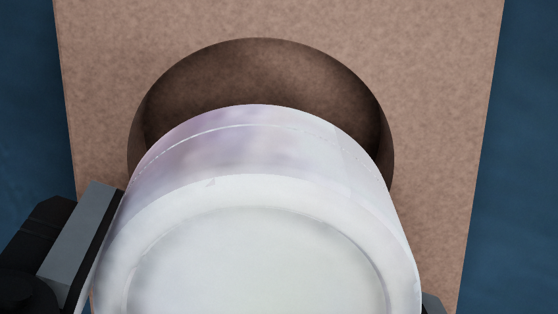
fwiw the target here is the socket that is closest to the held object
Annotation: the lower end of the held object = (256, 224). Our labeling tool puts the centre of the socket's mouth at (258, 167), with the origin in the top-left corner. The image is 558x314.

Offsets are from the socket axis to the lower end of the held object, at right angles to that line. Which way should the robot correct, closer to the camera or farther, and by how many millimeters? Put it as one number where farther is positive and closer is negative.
-11.3 mm
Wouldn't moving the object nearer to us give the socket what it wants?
Yes
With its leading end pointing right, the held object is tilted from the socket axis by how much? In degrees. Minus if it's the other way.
-1
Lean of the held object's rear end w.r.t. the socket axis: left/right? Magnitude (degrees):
right, 1 degree
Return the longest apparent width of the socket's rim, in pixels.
267 px
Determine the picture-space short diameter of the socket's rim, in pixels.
239 px
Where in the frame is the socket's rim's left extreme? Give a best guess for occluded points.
(126, 159)
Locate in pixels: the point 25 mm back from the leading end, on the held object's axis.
(255, 298)
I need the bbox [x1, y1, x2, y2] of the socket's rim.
[127, 37, 394, 277]
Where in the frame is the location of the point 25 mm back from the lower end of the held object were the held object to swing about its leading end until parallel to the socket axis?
(252, 296)
